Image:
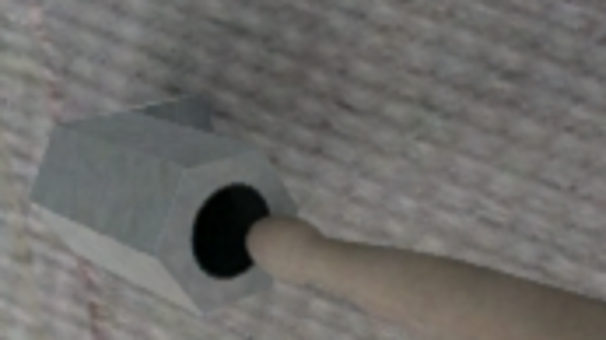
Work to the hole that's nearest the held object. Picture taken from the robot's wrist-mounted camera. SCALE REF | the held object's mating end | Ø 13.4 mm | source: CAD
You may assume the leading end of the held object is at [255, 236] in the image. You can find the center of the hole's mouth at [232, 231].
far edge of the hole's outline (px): [265, 244]
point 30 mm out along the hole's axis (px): [331, 269]
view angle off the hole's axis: 40°
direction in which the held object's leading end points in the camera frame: [-0.78, -0.23, 0.58]
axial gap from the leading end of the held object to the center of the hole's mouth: 0.8 mm
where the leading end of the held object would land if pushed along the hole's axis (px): [252, 235]
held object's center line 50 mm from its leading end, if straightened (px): [432, 303]

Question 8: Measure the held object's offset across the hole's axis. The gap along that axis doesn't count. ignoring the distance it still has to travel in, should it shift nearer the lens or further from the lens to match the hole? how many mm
nearer the lens, 5.5 mm
